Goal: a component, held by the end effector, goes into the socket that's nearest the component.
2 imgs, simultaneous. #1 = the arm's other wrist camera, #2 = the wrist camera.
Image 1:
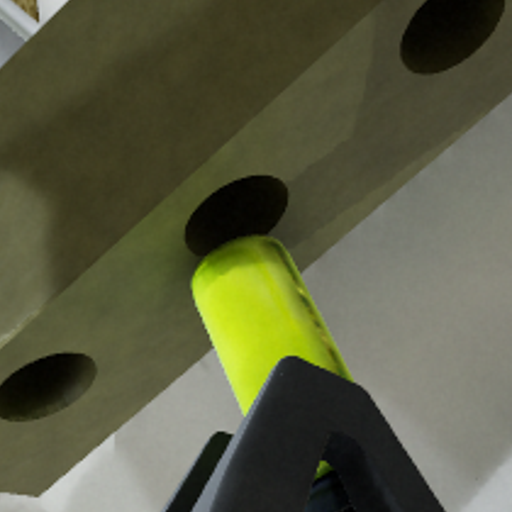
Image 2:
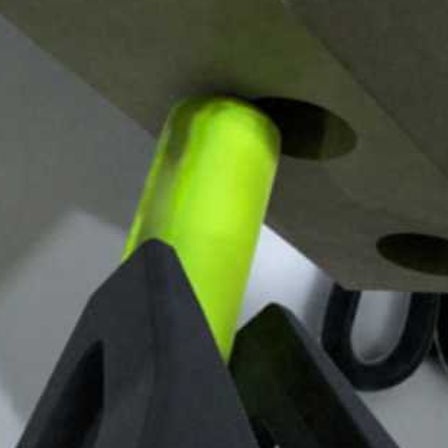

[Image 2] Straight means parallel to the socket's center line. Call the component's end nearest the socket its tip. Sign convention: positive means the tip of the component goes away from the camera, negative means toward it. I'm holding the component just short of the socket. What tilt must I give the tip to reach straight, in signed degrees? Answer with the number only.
-6
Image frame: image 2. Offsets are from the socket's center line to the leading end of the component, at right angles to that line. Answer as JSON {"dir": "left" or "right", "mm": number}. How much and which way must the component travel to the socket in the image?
{"dir": "right", "mm": 9.9}
